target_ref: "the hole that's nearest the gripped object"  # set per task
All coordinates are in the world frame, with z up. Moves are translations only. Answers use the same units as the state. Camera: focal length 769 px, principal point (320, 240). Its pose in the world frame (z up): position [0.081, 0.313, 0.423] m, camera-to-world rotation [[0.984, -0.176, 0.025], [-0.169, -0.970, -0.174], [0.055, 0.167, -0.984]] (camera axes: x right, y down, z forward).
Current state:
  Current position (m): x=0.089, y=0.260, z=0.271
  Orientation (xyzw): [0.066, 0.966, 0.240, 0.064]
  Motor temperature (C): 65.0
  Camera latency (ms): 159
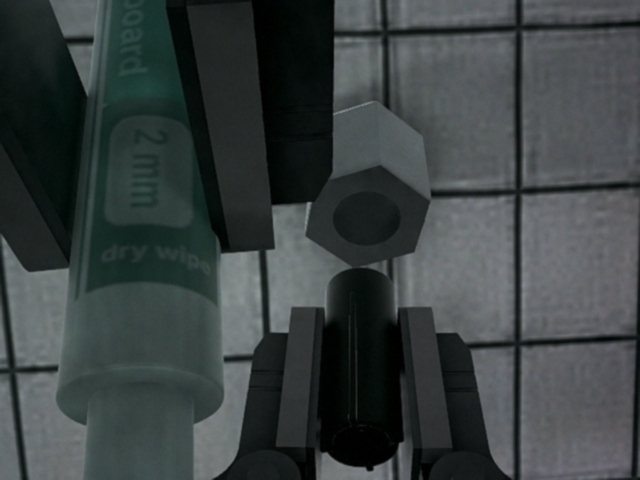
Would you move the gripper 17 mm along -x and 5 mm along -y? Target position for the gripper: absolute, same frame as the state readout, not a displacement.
x=0.072, y=0.255, z=0.271

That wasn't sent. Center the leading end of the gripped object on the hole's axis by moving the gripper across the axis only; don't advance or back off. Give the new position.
x=0.091, y=0.263, z=0.273
